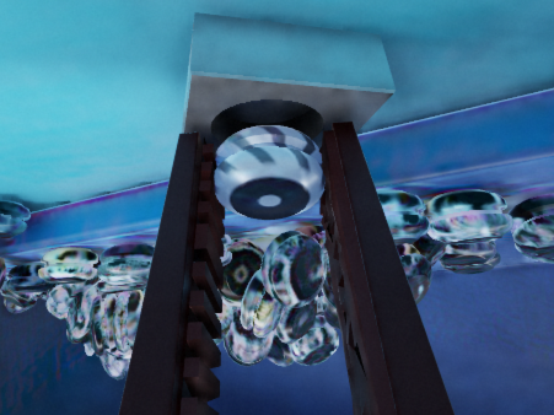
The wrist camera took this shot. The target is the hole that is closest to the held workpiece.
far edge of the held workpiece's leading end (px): (268, 175)
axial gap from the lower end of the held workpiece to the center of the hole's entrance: 2.3 mm
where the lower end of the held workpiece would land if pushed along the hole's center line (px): (266, 140)
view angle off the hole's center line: 63°
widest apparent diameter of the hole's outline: 113 px
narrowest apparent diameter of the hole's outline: 51 px
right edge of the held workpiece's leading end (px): (313, 147)
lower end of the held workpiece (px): (267, 150)
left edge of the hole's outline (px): (211, 131)
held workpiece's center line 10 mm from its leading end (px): (269, 191)
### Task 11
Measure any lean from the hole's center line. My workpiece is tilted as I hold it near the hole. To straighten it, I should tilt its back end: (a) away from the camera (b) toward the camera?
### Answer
a
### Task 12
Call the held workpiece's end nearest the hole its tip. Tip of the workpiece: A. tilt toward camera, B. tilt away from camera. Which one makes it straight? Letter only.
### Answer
A
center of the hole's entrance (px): (267, 128)
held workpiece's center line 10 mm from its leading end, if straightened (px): (269, 196)
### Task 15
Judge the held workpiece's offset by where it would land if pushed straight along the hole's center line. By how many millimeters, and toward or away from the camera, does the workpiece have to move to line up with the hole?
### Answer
5.7 mm toward the camera.
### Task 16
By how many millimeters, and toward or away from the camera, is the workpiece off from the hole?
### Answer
5.7 mm away from the camera.
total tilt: 13°
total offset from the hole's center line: 5.7 mm
